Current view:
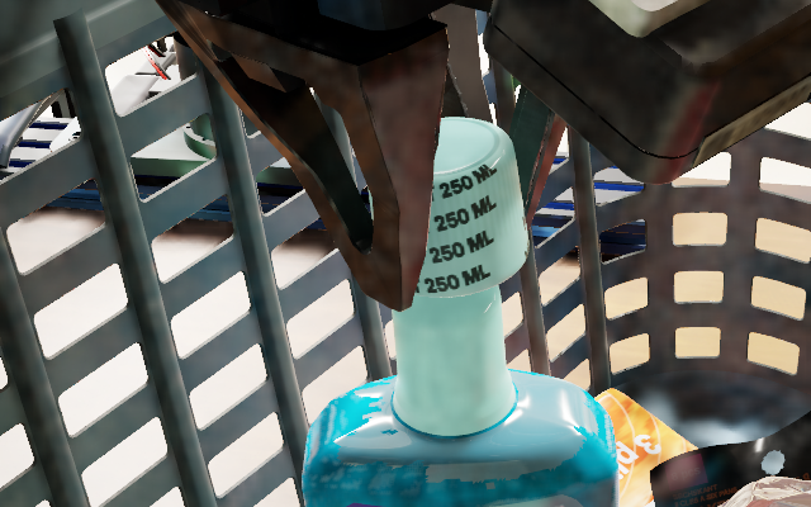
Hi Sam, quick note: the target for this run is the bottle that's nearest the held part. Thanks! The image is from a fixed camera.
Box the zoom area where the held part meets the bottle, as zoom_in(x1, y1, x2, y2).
zoom_in(310, 50, 600, 340)
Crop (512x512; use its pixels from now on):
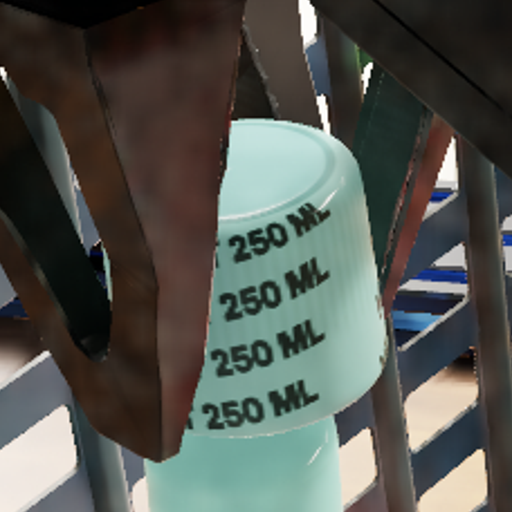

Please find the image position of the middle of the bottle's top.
(239, 428)

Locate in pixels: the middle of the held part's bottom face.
(255, 372)

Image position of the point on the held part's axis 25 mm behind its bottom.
(229, 196)

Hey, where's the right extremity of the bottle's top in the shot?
(336, 421)

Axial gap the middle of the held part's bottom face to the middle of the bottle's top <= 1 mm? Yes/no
no

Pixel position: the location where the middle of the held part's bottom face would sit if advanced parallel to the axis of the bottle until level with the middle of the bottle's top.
(258, 408)

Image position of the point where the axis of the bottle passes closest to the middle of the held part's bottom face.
(235, 391)

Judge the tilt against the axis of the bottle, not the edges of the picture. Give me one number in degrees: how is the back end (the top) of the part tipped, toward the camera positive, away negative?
-2°

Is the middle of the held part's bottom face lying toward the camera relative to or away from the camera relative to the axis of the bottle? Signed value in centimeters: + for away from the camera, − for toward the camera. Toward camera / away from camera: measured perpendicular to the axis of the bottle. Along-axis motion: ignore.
0.41

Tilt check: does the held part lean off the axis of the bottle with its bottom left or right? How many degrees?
right, 3°

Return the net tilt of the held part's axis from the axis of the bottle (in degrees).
4°
